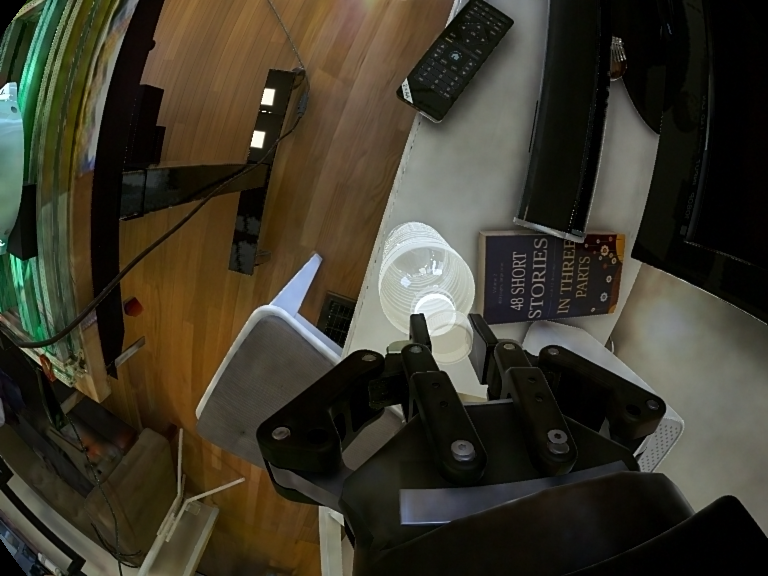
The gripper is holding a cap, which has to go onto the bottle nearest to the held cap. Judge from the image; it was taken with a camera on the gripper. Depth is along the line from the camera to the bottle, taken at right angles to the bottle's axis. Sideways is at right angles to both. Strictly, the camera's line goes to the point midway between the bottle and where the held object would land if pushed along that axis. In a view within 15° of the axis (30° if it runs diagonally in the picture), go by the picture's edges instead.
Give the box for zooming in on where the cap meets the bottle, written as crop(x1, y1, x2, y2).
crop(400, 290, 510, 400)
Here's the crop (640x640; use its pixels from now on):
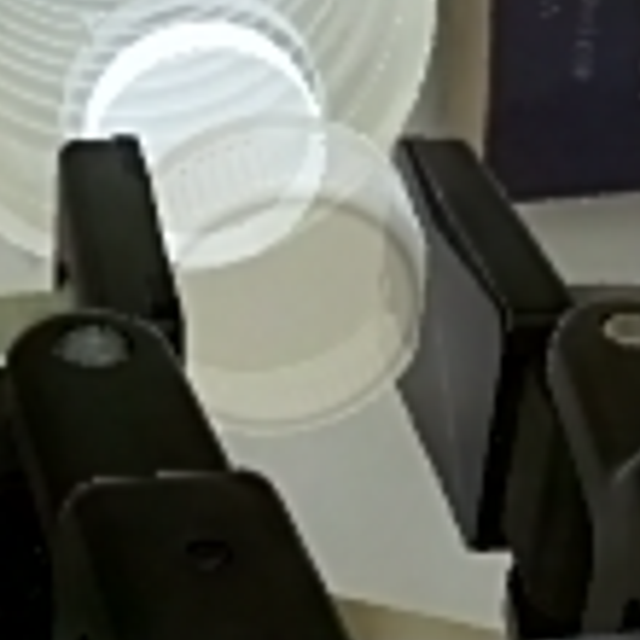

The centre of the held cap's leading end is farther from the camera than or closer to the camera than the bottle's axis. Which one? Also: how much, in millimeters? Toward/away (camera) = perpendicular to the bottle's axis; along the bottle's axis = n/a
Farther, 9 mm

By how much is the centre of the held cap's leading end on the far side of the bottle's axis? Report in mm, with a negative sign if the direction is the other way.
9

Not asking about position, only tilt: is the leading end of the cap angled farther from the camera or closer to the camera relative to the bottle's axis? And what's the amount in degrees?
Closer, 5 degrees

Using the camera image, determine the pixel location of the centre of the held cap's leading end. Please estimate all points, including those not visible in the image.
[265, 247]

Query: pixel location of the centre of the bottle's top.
[208, 159]

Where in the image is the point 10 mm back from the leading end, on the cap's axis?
[283, 308]

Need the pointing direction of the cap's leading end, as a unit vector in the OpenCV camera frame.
[0.01, -0.40, 0.92]

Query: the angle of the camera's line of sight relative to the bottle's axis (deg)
25 degrees

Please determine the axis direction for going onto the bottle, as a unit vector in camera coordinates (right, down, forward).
[0.03, -0.31, 0.95]

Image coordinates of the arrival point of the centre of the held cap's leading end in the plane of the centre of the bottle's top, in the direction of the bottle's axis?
[259, 231]
